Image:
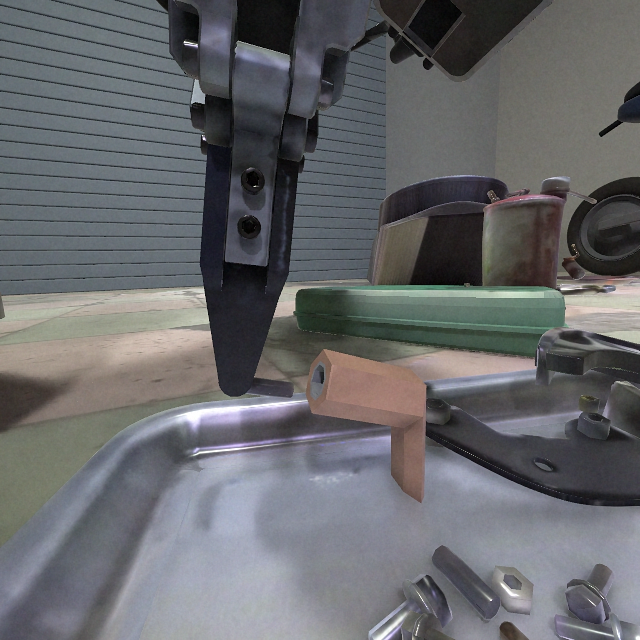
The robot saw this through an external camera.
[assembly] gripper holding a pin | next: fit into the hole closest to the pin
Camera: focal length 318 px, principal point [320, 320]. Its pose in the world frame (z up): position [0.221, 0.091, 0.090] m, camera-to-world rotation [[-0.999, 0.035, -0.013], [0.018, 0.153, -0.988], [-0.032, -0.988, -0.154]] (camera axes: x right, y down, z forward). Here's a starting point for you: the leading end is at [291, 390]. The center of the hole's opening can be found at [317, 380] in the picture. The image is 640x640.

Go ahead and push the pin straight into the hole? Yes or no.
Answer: No. Tilt the pin's tail end 3° toward the top of the picture and 2° away from the viewer, pivoting on its leading end. Shift the pin 4 mm toward the top of the picture and 2 mm toward the viewer. Then push it straight in.
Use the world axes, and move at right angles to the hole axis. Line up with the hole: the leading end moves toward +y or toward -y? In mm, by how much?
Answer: 0 mm
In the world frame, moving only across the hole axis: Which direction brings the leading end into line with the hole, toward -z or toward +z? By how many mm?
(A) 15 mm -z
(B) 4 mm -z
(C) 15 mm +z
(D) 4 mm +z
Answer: D
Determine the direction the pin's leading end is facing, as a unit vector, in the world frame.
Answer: [-0.90, -0.34, -0.29]
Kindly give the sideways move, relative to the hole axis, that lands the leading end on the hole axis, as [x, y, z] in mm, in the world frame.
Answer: [-1.6, 0.0, 4.5]
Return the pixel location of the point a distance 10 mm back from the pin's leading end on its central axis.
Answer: [259, 386]
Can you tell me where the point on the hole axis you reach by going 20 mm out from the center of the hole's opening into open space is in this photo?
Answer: [254, 367]
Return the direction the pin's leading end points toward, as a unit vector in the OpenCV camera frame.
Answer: [0.90, 0.20, 0.39]
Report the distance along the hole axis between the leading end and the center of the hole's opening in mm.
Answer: 7 mm
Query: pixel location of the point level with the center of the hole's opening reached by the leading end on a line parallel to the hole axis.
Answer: [312, 394]
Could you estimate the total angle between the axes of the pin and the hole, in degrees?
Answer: 4
